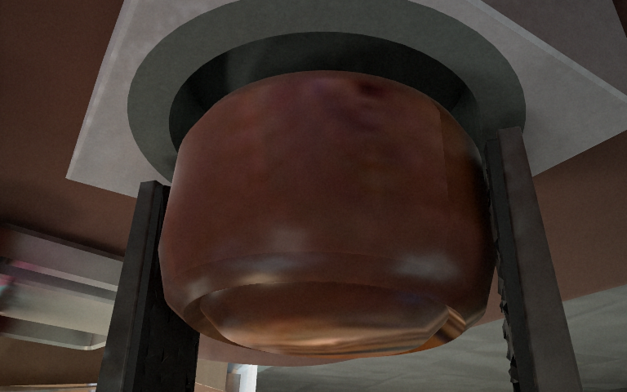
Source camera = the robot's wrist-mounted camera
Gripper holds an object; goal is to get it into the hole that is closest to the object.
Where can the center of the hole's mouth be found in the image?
(324, 148)

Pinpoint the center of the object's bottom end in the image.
(328, 164)

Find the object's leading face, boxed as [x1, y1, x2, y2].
[192, 68, 468, 224]

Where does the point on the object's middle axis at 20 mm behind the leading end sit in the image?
(325, 241)

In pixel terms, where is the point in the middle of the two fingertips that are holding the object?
(324, 184)

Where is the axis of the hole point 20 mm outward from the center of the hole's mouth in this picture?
(322, 228)

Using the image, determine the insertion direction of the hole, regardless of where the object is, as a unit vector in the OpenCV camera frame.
[0.03, -0.87, 0.49]

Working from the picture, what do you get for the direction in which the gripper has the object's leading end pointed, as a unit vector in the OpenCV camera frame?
[0.04, -0.87, 0.49]

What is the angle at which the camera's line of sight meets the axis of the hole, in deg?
55 degrees

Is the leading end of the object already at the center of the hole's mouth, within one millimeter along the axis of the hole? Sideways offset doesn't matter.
yes

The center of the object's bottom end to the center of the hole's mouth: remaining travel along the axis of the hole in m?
0.0005 m

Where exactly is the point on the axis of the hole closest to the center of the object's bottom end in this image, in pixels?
(324, 150)

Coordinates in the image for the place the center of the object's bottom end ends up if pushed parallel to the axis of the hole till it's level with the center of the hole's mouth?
(328, 162)

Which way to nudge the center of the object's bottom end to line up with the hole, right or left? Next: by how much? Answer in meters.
left, 0.0011 m

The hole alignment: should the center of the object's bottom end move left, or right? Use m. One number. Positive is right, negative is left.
-0.0011

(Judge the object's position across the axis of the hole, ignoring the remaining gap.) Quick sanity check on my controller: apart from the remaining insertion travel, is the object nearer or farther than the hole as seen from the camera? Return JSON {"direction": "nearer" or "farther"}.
{"direction": "farther"}

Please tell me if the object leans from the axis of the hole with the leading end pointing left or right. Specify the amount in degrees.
right, 1 degree

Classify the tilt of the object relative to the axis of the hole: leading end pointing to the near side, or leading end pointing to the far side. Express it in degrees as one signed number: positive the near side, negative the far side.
0
